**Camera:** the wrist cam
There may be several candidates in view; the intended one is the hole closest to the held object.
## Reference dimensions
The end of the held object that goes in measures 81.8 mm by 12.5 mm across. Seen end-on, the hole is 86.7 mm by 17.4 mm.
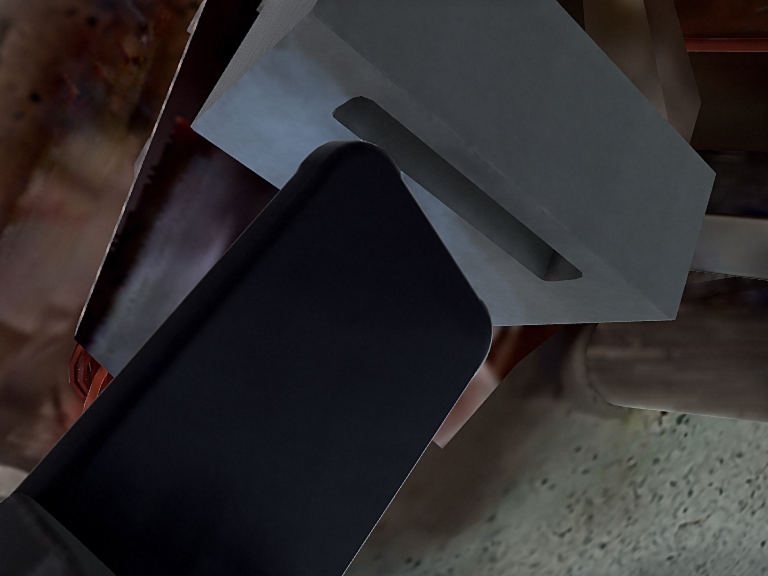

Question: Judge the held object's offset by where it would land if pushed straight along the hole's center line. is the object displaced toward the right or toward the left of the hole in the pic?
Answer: toward the left

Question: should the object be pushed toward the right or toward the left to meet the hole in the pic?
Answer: toward the right

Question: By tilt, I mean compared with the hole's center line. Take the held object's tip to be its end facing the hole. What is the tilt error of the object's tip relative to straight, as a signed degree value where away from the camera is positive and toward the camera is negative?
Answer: +2°

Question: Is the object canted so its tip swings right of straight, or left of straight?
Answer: Right

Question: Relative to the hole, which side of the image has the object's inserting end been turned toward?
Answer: Right

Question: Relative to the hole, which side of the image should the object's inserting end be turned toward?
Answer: Left

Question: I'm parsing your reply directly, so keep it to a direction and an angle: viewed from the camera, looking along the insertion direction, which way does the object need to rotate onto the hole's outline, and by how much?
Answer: counterclockwise 16°

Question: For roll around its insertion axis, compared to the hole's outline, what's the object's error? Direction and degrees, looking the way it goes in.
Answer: Clockwise 16°
